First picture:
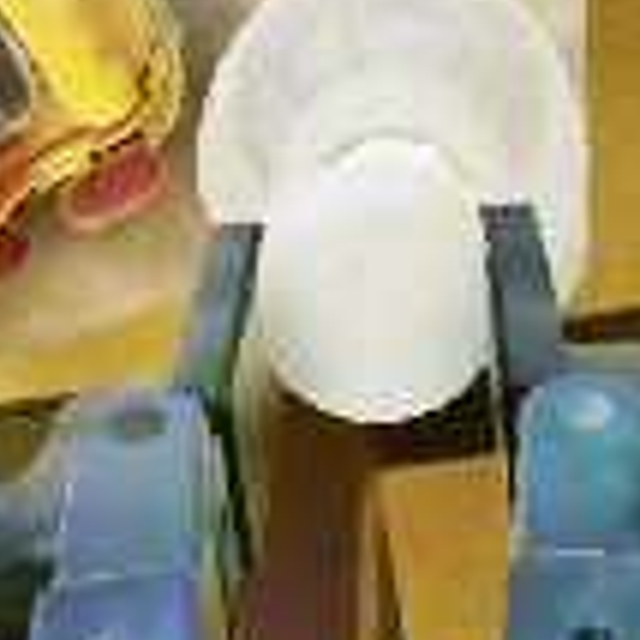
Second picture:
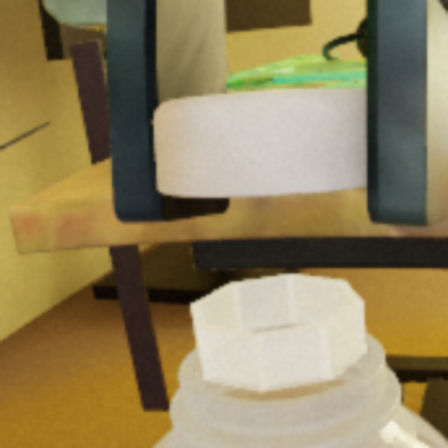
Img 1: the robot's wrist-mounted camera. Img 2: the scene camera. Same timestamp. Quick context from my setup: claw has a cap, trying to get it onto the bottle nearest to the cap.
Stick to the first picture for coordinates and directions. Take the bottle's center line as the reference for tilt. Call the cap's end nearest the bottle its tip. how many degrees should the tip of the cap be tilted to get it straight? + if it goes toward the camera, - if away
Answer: -5°
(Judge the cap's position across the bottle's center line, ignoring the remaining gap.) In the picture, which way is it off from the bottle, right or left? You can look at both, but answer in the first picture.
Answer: left
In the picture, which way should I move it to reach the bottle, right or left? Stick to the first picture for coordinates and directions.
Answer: right
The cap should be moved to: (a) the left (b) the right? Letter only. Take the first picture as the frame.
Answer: b
